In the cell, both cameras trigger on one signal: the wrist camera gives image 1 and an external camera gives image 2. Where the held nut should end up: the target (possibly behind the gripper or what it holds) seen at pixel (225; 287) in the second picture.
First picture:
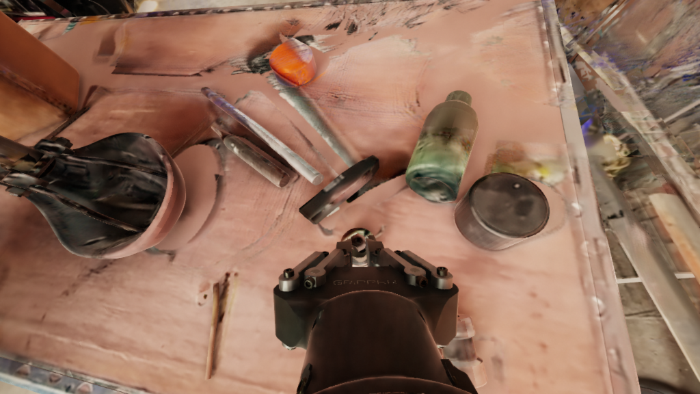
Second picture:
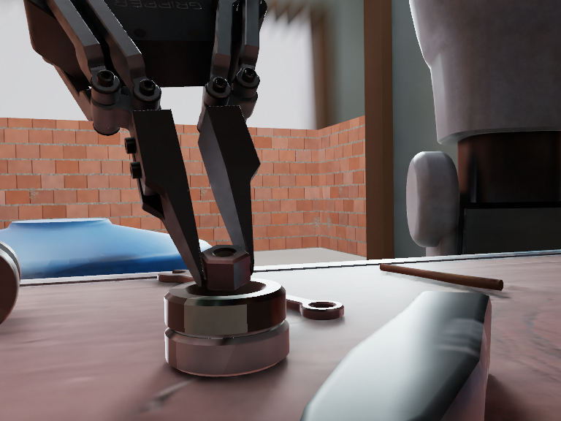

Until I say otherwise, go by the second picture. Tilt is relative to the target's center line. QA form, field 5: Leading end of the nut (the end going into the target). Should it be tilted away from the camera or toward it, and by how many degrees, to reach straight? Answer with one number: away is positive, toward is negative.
-16.0°
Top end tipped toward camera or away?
toward
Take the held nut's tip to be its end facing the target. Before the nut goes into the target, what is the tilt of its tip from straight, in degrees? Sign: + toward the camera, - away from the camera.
-16.0°
